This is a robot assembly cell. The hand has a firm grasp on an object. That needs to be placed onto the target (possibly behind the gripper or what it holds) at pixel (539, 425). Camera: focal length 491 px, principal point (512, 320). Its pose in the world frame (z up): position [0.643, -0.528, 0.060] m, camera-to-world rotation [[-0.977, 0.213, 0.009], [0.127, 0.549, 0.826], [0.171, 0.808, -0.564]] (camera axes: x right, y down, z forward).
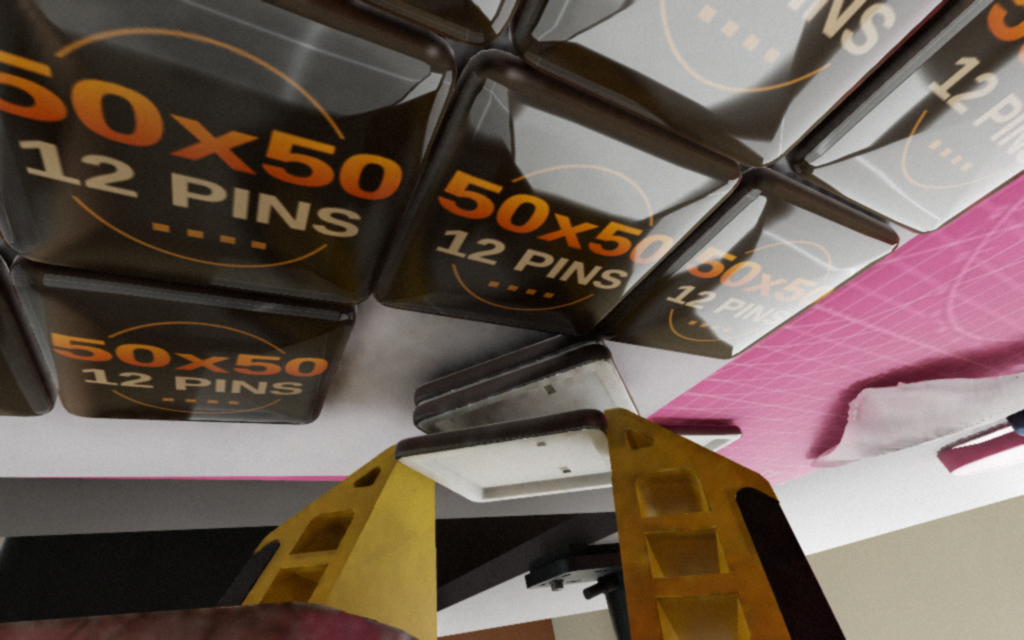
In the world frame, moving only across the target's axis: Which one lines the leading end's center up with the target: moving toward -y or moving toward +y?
-y

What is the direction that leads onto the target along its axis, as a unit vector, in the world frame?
[0.00, 0.00, -1.00]

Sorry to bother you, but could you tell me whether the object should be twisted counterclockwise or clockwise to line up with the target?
Counterclockwise

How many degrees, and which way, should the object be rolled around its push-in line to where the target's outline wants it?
2° counterclockwise.

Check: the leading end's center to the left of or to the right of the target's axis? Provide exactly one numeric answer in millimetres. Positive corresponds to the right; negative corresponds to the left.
-5.0

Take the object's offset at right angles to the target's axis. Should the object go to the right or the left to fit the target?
It should go to the right.

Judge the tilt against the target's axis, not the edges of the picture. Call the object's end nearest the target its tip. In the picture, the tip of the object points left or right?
right

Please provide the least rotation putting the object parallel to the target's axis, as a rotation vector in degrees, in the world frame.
[1, -8, 0]

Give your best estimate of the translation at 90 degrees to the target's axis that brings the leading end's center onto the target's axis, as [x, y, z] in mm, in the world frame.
[-5.1, -1.2, 0.0]

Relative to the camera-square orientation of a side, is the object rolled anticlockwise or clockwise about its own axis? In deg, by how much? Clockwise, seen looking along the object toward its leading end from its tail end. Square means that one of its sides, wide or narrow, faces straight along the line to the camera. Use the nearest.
anticlockwise, 17°

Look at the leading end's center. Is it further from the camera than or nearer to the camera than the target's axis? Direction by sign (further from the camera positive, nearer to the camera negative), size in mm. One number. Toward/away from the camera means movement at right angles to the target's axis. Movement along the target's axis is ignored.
1.3
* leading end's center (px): (524, 448)
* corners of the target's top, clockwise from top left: (405, 424), (611, 353), (645, 426), (490, 473)
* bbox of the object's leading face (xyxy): [399, 400, 627, 481]
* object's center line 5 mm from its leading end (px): (525, 467)
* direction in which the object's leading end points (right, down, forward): [-0.03, -0.84, 0.55]
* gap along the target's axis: 5.0 mm
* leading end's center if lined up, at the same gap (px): (543, 443)
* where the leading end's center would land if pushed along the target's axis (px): (521, 431)
